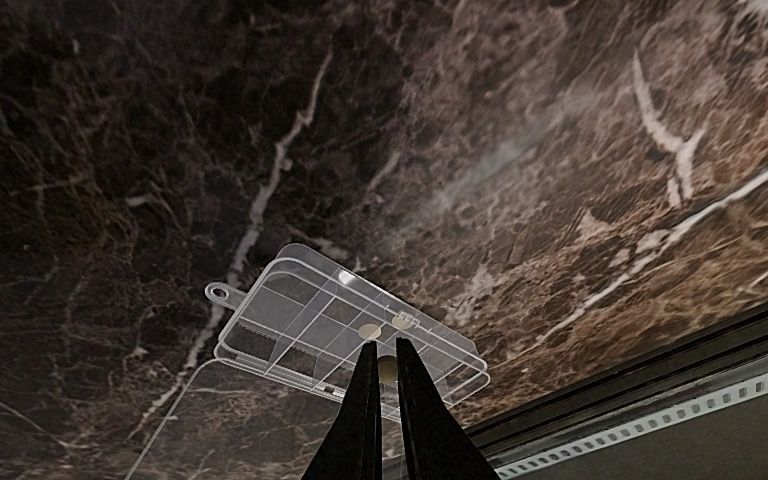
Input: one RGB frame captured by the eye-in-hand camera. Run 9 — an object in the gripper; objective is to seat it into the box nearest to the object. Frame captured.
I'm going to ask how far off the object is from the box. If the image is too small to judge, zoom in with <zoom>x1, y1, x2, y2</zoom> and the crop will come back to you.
<zoom>310, 250, 460, 400</zoom>
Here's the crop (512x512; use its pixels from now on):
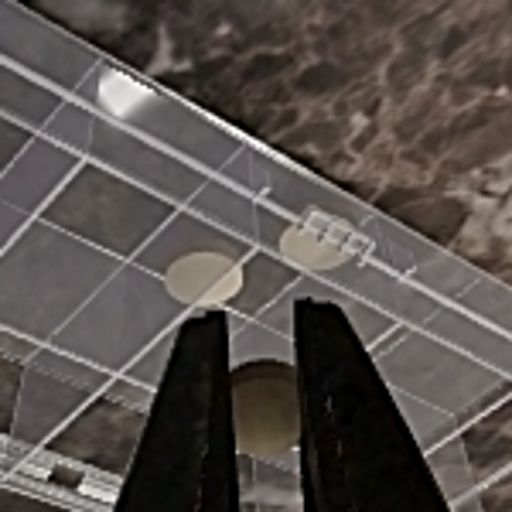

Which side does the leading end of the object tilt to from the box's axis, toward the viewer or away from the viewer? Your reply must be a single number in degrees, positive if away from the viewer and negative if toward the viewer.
12

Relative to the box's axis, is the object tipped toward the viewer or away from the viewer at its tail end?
toward

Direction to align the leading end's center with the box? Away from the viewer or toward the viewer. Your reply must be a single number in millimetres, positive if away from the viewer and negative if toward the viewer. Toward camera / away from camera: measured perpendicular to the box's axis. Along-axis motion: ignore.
4

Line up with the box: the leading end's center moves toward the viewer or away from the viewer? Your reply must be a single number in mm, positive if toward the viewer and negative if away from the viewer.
-4
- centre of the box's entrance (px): (259,348)
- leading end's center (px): (262,388)
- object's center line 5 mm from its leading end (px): (265,422)
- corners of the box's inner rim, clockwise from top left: (121,375), (260,248), (399,321), (258,431)
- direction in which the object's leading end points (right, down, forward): [-0.04, -0.30, 0.95]
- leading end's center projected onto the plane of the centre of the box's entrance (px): (258,326)
